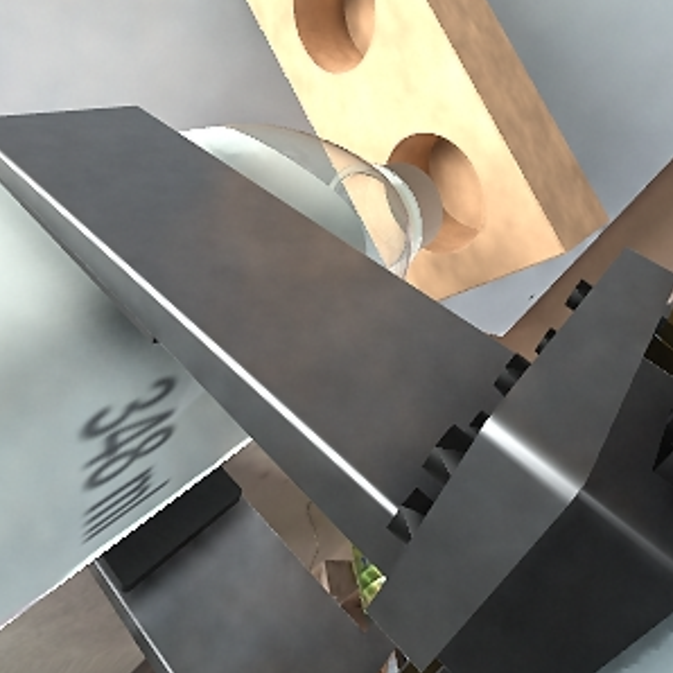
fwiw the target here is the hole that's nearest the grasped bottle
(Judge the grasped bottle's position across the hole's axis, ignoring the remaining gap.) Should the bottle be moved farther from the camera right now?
No

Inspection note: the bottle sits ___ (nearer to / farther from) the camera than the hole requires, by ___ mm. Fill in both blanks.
Farther from, 9.2 mm

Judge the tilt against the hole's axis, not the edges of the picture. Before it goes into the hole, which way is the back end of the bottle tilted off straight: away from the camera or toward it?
The back end is tilted 10.4° toward the camera.
